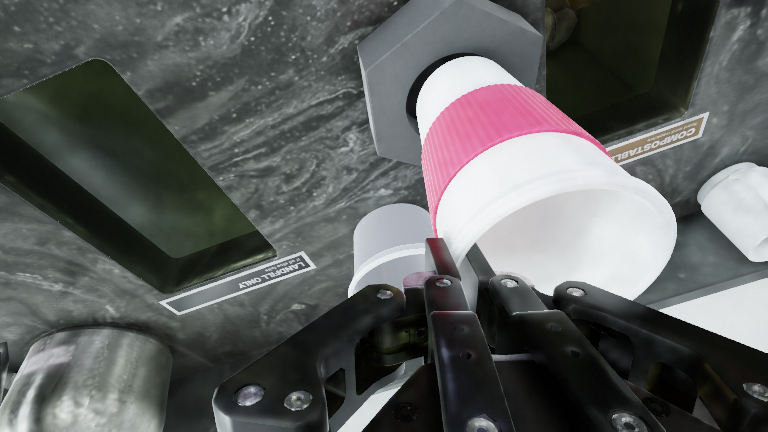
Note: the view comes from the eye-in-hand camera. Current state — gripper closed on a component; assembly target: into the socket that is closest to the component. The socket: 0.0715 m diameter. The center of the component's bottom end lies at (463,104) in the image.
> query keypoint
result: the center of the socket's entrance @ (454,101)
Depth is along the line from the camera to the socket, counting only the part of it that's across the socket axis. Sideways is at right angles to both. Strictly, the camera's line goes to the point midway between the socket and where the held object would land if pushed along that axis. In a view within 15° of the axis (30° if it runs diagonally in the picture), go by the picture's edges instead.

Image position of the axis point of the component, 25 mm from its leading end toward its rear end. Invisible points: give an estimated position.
(472,120)
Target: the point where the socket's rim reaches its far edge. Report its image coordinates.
(473,134)
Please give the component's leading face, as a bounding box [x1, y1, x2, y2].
[416, 55, 510, 146]
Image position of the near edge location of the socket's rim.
(431,63)
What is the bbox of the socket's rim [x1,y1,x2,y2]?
[405, 52, 502, 142]
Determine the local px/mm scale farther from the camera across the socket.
1.1
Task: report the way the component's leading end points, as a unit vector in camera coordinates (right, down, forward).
[-0.08, -0.63, 0.77]
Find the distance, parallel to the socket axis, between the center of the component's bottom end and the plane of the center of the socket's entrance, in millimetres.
9.2 mm
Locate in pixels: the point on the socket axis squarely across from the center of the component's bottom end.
(458,108)
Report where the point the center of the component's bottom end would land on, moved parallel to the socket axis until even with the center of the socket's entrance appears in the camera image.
(459,97)
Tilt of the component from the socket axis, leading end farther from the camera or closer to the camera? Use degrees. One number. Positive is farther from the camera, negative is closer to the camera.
8.2
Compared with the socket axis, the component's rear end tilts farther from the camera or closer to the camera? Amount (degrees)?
8.2° closer
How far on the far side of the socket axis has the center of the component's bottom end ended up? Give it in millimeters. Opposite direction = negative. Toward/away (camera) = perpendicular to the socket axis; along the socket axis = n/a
-0.4
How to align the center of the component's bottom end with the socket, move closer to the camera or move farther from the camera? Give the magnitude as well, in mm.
0.4 mm farther
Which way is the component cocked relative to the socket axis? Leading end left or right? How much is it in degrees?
0.7° right
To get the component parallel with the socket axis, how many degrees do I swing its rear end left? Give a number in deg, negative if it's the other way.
-0.7
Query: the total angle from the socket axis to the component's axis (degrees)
8.2
